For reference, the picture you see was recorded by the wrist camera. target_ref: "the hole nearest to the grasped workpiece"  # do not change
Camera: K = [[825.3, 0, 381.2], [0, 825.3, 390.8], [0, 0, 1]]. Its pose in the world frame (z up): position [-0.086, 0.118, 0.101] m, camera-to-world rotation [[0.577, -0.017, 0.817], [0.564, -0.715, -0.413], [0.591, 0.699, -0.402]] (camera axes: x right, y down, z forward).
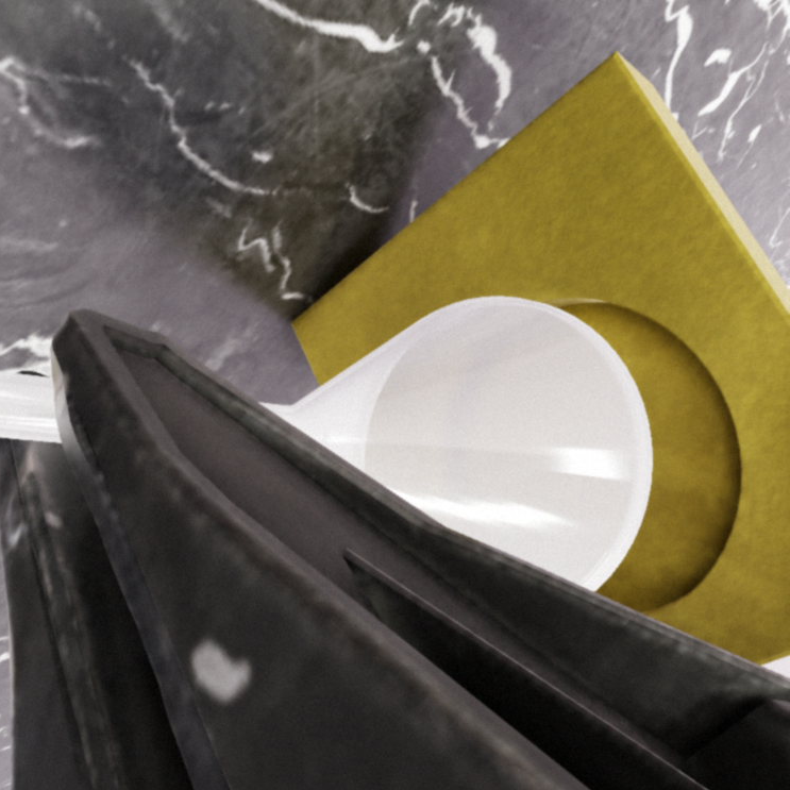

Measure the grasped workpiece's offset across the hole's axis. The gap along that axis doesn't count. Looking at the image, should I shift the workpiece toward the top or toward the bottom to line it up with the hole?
Shift it toward the bottom of the image.
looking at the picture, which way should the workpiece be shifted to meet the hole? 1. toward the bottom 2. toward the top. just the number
1
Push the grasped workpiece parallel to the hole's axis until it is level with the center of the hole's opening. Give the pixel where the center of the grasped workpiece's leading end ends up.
(509, 455)
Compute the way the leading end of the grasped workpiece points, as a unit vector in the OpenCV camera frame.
[0.58, 0.12, 0.81]
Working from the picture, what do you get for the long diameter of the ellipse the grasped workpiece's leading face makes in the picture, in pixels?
326 px
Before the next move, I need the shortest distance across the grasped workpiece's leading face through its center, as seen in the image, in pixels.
290 px
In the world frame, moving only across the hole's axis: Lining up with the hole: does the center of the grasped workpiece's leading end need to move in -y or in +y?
+y
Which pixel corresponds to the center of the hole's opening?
(565, 463)
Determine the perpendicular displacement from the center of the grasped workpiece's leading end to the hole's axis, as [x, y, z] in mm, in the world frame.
[0.0, 7.2, 8.9]
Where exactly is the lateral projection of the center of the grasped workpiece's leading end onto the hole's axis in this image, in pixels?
(547, 467)
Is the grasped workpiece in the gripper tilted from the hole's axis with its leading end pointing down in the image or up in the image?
Down
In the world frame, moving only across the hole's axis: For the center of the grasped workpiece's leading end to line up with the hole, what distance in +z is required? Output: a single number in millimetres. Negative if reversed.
+8.9
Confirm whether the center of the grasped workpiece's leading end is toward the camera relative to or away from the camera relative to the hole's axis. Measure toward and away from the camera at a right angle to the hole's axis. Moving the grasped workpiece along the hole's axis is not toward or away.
Away
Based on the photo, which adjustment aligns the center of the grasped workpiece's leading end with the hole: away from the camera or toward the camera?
Toward
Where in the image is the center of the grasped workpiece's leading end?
(490, 458)
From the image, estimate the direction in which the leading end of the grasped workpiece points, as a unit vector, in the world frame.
[0.99, -0.09, 0.10]
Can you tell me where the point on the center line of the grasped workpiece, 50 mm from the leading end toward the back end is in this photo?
(318, 439)
